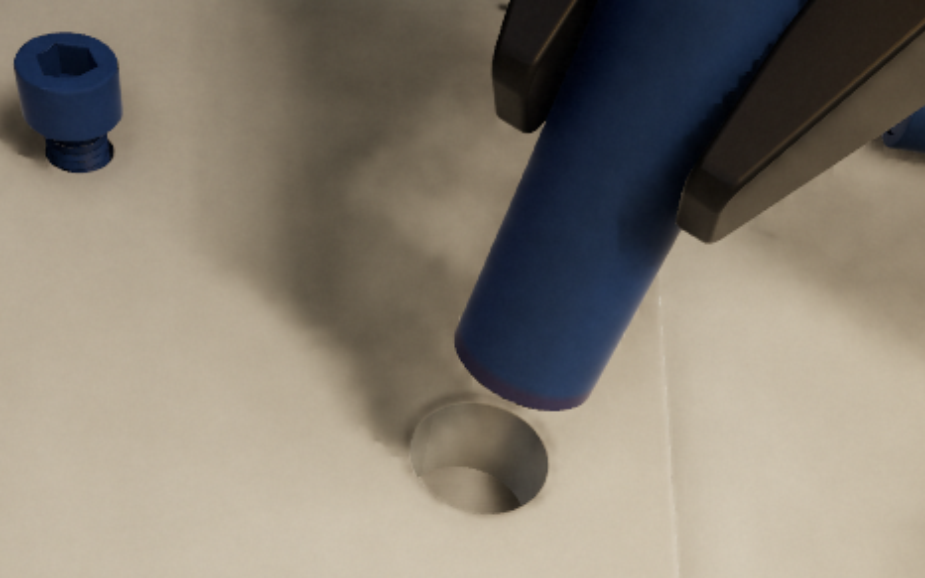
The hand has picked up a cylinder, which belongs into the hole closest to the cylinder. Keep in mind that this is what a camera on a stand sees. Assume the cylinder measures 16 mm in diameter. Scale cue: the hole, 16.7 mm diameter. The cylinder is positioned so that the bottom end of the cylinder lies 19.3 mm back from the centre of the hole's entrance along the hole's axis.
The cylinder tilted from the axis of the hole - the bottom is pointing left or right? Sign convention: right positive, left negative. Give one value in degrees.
-8

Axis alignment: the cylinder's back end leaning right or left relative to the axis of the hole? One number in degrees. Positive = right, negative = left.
8

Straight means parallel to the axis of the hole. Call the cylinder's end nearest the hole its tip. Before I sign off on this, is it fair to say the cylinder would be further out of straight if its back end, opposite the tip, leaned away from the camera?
Yes

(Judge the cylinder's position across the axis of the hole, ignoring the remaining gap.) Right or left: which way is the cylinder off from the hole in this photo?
It's off to the right.

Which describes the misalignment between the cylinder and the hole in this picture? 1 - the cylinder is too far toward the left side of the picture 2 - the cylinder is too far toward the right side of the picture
2

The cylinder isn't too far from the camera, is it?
No, it isn't.

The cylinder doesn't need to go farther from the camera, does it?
Yes, it does.
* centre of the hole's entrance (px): (479, 455)
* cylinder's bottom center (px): (522, 363)
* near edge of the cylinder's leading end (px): (513, 406)
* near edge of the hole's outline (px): (464, 510)
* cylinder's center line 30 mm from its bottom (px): (644, 114)
